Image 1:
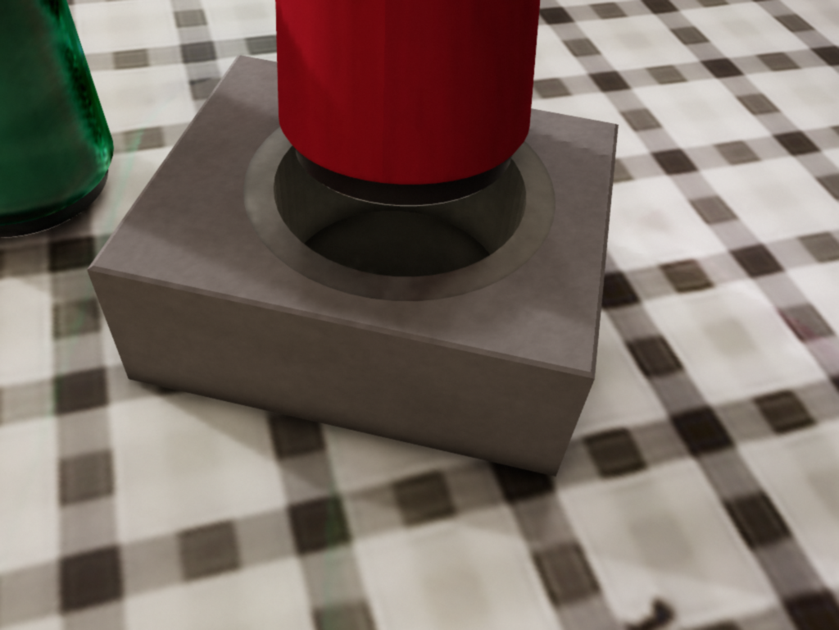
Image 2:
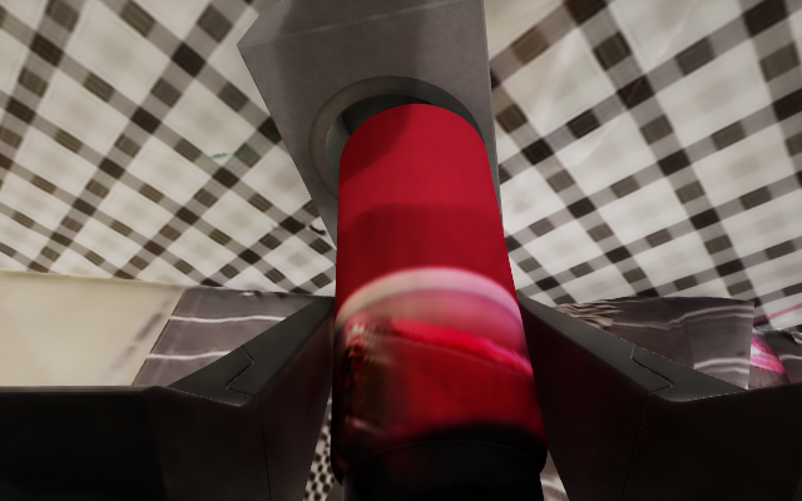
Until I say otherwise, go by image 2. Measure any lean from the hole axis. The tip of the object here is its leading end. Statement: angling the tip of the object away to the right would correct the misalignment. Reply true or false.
true
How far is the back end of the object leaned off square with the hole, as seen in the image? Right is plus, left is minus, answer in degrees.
6°
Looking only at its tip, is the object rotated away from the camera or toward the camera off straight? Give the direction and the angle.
Away from the camera, 5°
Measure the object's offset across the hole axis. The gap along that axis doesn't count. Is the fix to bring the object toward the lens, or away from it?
Away from the lens, 3 mm.
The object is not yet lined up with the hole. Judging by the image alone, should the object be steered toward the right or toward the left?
Toward the left
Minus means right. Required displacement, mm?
6 mm
